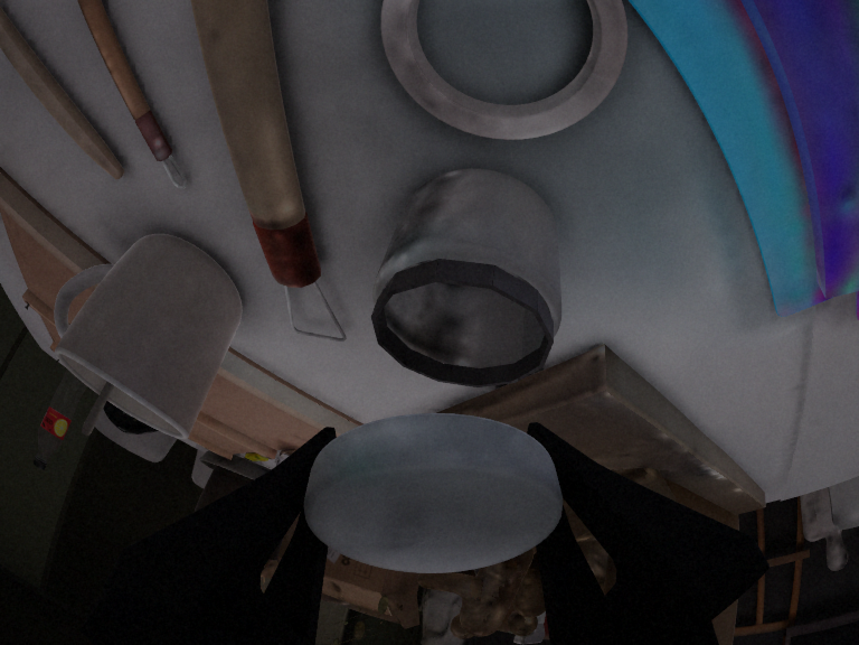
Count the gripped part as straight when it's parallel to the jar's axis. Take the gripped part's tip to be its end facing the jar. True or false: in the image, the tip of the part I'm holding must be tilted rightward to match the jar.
True
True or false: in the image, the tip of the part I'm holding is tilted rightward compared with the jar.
False
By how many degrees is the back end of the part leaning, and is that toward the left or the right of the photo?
10°, toward the right.
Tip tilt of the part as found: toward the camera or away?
As found, the tip is tilted 22° away from the camera.
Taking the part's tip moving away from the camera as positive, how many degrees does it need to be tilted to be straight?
-22°
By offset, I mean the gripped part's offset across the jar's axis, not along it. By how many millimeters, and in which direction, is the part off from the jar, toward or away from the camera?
2.3 mm away from the camera
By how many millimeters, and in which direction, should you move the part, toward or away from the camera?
2.3 mm toward the camera
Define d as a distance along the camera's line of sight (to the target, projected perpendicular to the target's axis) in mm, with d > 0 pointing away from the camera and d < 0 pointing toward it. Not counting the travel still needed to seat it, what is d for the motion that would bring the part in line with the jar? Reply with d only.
-2.3
